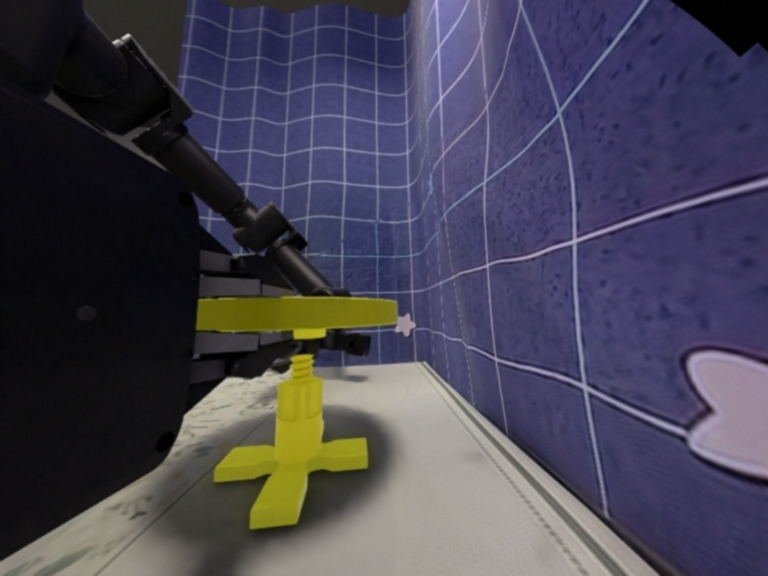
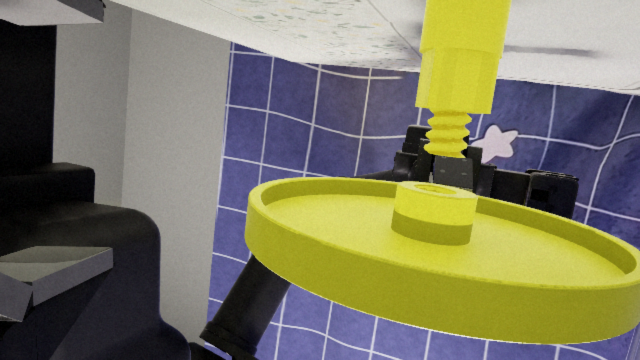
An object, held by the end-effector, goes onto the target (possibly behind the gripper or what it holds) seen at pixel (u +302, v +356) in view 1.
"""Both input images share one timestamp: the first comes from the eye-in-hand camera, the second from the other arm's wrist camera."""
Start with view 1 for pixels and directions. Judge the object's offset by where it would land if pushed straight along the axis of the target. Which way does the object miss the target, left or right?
right
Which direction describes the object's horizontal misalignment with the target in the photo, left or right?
Right
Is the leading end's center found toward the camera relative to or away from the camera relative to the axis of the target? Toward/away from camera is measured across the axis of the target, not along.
away
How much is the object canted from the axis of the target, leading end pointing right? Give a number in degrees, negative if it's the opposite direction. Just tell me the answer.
+1
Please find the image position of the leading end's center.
(304, 337)
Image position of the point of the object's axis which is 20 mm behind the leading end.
(305, 317)
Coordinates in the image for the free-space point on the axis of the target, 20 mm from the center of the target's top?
(303, 335)
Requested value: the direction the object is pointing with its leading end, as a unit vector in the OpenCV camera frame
[0.02, 0.99, -0.12]
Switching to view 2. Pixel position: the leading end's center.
(437, 189)
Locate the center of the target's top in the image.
(445, 154)
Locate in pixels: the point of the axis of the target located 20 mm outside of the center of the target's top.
(439, 191)
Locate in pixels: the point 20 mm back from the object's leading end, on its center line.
(430, 226)
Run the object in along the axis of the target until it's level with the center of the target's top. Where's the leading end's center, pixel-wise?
(442, 155)
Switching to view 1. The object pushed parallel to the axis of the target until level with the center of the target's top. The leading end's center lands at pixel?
(304, 354)
